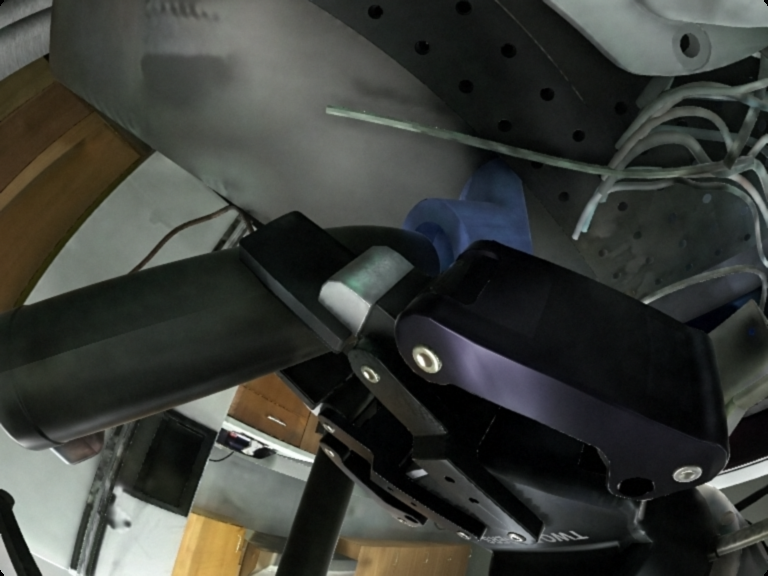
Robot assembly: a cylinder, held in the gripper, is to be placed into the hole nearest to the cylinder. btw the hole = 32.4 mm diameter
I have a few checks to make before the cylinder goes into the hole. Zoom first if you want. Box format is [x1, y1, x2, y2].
[230, 40, 640, 450]
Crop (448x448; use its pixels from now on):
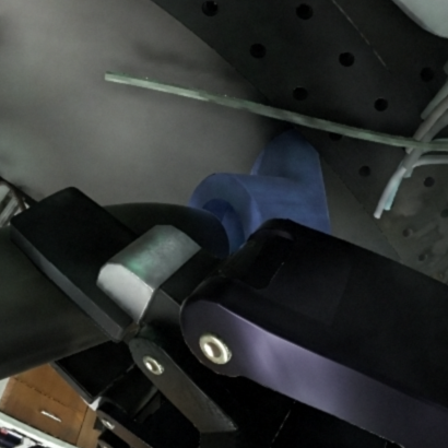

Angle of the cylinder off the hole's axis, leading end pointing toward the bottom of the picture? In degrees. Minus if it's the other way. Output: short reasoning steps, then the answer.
Leading end at [207, 243]
50 mm back along its center line: [78, 279]
If it were straight, that would be at [68, 253]
The difference has a component of 26.4 px toward the bottom of the picture
At about 3.38 px/mm, that's 26.4 / 3.38 = 7.8 mm
Its tail end leans asin(7.8 / 50) = 9° that way, so its leading end points toward the top of the picture
Answer: -9

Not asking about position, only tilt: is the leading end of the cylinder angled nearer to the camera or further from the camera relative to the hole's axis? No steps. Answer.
Further
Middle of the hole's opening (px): [216, 242]
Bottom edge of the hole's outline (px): [219, 287]
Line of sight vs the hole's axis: 55°
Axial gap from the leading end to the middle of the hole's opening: 3.8 mm
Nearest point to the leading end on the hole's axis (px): [208, 243]
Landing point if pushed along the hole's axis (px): [216, 242]
